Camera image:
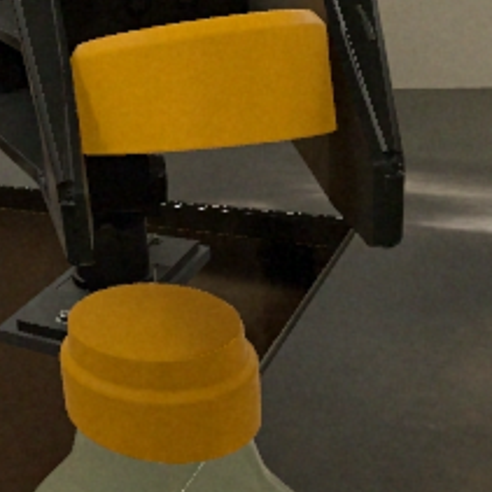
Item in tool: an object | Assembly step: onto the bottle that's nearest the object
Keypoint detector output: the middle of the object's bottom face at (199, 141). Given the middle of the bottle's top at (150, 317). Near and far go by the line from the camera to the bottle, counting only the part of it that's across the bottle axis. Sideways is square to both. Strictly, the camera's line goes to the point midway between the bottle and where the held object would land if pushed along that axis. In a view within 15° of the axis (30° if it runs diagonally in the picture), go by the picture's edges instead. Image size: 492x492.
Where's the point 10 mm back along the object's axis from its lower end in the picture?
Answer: (191, 72)
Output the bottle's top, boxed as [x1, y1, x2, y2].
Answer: [66, 281, 243, 360]
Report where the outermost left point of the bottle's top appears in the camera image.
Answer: (66, 315)
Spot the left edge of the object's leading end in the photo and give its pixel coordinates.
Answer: (79, 152)
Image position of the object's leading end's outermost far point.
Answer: (195, 135)
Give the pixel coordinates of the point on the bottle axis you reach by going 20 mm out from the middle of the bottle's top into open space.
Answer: (140, 206)
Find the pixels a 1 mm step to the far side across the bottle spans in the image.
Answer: 2.8
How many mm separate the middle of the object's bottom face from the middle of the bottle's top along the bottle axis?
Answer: 33.1 mm
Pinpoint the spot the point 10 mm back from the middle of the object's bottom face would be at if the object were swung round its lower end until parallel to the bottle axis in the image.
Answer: (194, 73)
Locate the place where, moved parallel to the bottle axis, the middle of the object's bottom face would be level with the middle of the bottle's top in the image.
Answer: (214, 348)
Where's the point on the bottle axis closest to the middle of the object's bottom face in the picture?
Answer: (133, 129)
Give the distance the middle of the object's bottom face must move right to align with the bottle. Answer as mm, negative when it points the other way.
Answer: -8.9
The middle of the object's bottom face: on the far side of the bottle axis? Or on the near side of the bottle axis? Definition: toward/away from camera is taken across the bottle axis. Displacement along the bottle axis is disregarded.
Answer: Near side
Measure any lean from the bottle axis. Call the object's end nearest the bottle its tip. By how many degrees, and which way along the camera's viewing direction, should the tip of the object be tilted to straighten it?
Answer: 13° away from the camera
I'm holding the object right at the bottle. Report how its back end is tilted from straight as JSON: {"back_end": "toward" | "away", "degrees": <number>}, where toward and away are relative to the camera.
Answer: {"back_end": "away", "degrees": 13}
